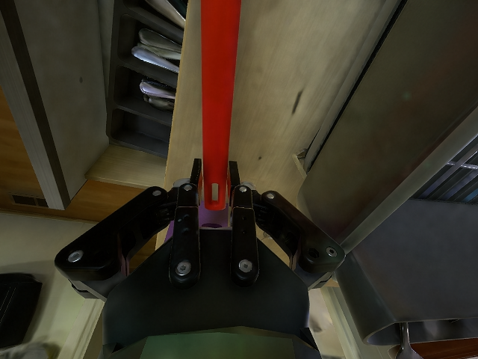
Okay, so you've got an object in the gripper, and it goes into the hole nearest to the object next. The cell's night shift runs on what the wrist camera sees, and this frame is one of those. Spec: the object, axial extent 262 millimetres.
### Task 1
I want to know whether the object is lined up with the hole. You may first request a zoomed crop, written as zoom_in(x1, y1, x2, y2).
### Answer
zoom_in(140, 130, 260, 250)
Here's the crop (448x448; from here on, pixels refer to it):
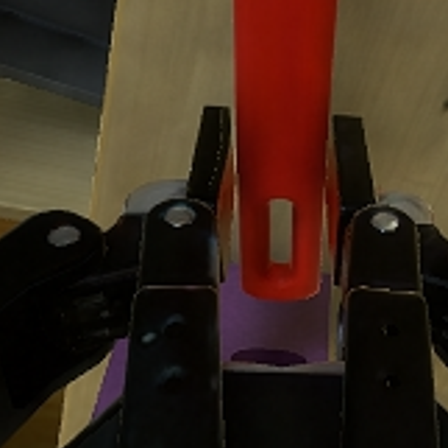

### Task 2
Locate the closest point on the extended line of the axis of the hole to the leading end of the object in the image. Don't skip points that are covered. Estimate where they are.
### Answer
[277, 291]

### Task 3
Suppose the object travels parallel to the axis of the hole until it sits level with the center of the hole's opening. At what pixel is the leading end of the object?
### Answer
[271, 364]

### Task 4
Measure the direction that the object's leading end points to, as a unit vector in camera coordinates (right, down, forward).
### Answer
[-0.10, 0.77, 0.63]

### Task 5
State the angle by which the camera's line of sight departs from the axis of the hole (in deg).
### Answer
36 degrees

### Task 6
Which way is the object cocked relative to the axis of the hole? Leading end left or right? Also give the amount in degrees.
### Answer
Right, 3 degrees

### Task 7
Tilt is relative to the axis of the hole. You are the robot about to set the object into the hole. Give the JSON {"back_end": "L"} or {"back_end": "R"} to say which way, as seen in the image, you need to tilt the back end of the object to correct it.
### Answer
{"back_end": "R"}

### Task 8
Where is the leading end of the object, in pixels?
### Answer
[279, 292]

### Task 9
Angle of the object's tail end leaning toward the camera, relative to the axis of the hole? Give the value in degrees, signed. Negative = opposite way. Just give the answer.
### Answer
0

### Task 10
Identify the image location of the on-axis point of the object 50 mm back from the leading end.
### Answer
[284, 146]

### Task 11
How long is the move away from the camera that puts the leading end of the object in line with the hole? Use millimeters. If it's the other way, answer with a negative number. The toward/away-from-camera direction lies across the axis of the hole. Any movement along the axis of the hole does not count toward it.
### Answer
+0.4

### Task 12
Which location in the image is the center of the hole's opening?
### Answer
[268, 363]
